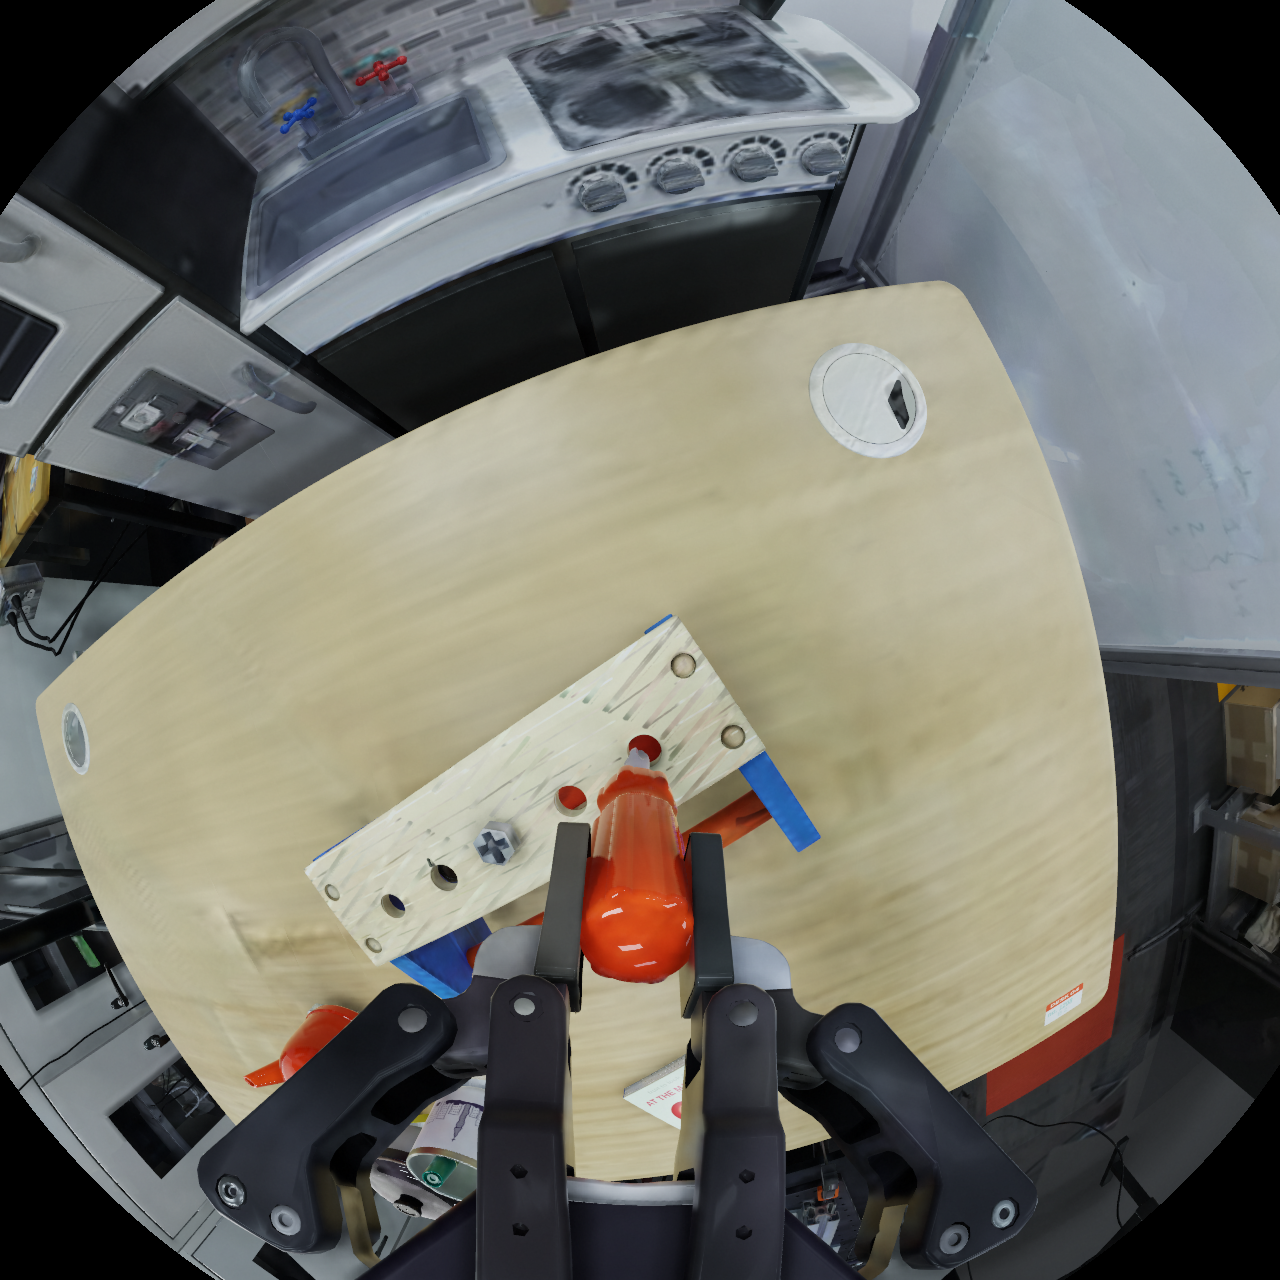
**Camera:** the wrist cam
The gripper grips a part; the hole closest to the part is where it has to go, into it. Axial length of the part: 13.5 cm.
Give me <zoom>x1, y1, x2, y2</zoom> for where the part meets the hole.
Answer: <zoom>590, 680, 690, 780</zoom>
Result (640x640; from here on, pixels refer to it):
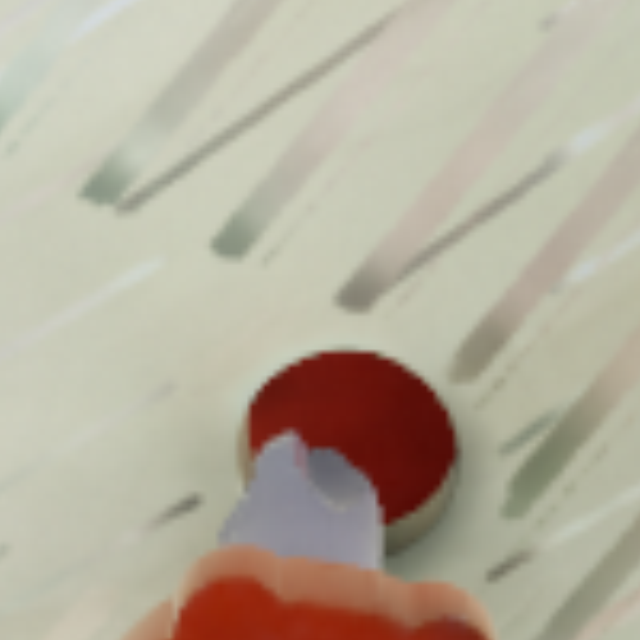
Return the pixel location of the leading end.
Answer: [298, 467]
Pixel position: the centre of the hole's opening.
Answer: [346, 457]
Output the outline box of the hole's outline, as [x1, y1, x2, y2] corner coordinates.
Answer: [237, 351, 456, 561]
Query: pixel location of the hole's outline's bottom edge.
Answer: [346, 563]
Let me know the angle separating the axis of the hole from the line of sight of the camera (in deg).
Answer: 14 degrees
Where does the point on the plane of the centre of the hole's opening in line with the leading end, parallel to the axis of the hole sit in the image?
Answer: [300, 461]
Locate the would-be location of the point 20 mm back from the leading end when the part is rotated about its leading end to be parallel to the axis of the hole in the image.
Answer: [277, 543]
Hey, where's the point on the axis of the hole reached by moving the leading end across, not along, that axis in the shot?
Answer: [345, 463]
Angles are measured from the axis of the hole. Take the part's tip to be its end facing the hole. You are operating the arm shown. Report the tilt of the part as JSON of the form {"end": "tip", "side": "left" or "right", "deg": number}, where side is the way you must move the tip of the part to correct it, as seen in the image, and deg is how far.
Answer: {"end": "tip", "side": "right", "deg": 4}
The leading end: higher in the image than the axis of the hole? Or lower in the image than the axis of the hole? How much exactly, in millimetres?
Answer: lower, 0.3 mm
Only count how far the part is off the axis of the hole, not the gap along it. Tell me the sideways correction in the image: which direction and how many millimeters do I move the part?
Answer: Right, 3.1 mm
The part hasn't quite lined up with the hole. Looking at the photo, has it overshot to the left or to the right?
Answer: It has overshot to the left.
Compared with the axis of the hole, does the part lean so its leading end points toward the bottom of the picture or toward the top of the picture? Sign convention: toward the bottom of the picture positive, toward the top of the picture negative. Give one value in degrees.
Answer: -3
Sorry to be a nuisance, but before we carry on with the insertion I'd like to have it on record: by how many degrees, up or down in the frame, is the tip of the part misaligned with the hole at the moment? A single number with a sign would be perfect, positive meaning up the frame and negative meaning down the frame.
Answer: +3°
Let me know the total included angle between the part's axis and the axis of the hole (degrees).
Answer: 5 degrees
